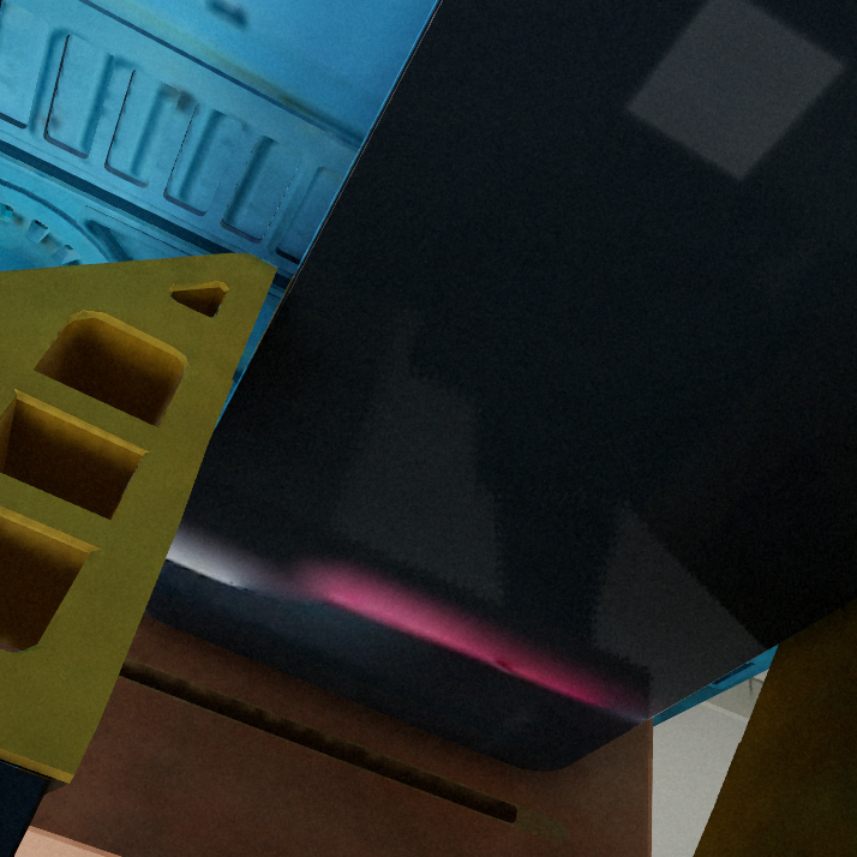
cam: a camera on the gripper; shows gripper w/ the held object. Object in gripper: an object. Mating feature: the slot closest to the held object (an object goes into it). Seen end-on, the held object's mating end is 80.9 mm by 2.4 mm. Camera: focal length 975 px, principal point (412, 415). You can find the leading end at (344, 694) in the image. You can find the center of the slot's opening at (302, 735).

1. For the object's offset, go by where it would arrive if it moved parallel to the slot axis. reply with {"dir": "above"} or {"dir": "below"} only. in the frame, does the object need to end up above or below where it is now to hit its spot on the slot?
{"dir": "below"}
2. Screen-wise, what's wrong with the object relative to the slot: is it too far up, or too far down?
It's too far up on the screen.
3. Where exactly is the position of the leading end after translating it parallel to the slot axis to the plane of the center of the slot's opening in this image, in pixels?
(340, 698)
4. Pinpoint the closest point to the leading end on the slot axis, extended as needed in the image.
(306, 731)
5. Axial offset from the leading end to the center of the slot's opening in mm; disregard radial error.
2 mm
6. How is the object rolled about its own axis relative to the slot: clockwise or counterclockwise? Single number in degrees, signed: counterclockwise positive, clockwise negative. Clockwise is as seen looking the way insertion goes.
-1
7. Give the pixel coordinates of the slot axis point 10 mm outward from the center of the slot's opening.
(325, 715)
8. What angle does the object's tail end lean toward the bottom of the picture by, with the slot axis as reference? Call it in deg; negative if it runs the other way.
-1
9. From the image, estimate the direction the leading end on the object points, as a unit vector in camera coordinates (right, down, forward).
[-0.43, 0.57, 0.70]
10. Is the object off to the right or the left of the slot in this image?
The right
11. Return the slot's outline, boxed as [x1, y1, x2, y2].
[66, 641, 516, 818]
